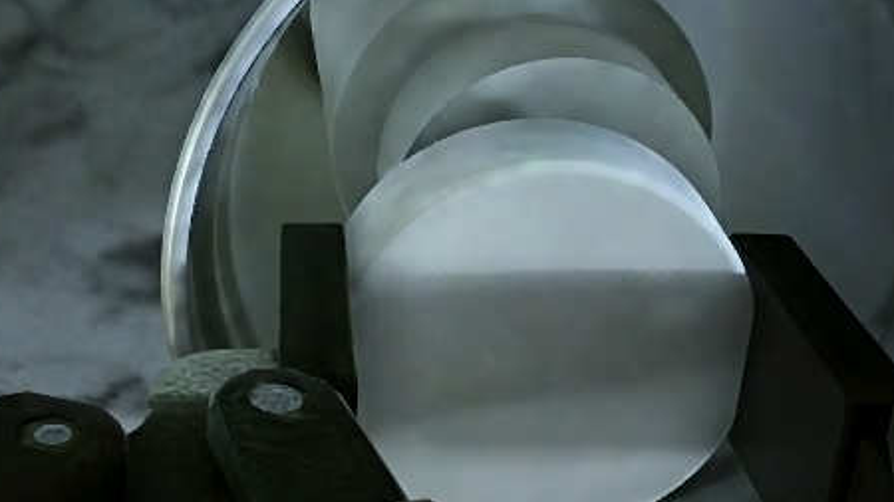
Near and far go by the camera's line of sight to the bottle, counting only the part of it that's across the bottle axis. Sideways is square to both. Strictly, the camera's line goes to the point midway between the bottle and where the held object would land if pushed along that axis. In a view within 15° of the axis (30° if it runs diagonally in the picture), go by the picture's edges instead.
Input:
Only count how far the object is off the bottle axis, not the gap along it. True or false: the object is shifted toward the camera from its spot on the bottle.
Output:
False
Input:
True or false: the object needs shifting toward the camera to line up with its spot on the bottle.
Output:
True
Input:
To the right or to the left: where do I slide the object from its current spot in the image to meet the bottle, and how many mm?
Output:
To the right, 7.7 mm
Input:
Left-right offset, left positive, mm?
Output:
7.7 mm
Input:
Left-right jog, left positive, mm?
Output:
-7.7 mm
